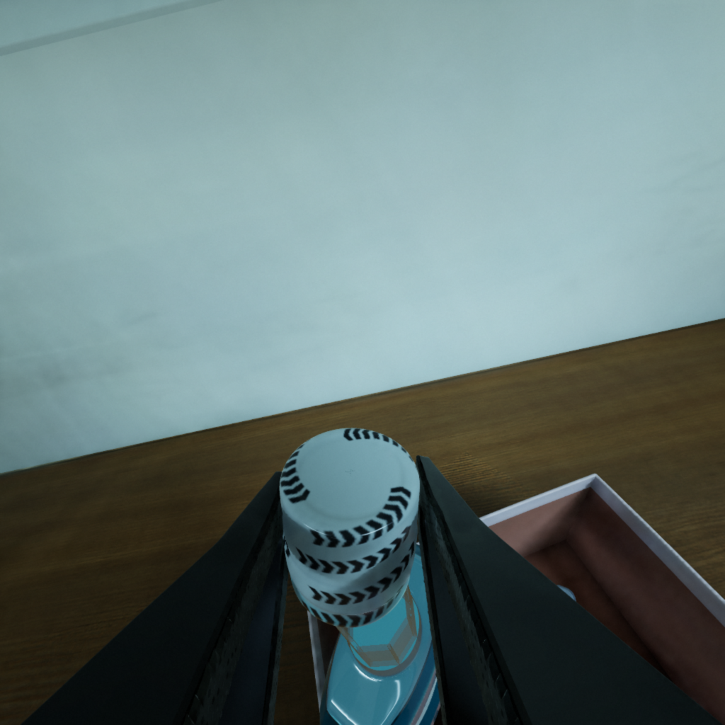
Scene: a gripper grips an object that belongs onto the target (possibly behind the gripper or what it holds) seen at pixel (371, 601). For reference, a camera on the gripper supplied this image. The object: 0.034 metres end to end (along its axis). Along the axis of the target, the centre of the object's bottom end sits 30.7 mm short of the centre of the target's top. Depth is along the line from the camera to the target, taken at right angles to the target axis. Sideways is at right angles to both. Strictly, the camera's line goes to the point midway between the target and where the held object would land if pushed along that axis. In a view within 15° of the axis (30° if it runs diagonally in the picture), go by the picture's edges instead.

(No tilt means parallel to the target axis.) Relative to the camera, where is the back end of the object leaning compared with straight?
Away from the camera
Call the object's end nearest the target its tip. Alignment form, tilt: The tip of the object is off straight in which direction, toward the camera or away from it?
The tip is off straight by 3° toward the camera.
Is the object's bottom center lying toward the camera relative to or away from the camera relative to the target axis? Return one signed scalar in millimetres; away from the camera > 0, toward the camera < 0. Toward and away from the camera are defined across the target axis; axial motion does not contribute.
+2.1
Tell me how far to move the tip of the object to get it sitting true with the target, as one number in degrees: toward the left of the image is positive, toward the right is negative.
-15°
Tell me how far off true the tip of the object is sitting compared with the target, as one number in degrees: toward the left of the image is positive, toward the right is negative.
15°
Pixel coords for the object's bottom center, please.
(350, 558)
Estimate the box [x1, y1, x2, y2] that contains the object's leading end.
[290, 506, 410, 630]
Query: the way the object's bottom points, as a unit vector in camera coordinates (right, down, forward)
[-0.01, 0.87, 0.49]
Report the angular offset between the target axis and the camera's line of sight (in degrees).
17°
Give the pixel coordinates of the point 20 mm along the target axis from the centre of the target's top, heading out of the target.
(360, 580)
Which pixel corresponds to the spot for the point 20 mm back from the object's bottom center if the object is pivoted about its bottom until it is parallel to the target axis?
(333, 526)
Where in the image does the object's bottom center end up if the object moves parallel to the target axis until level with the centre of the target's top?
(369, 594)
